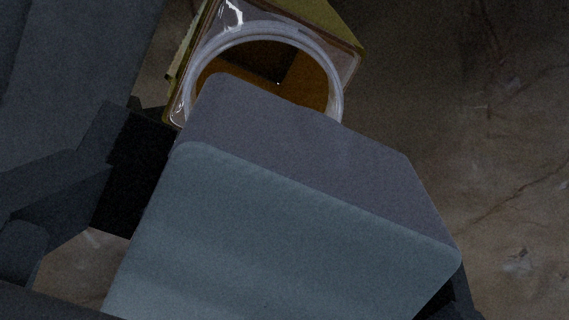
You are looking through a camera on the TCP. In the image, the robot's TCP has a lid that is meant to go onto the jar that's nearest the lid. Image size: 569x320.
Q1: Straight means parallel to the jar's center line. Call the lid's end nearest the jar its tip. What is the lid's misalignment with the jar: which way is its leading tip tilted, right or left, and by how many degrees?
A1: Right, 3 degrees
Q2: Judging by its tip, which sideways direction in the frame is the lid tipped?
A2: Right
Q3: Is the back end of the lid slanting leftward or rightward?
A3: It slants leftward.
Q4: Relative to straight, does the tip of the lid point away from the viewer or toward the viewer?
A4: toward
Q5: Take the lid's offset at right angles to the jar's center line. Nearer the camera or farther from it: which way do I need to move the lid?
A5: Nearer the camera.
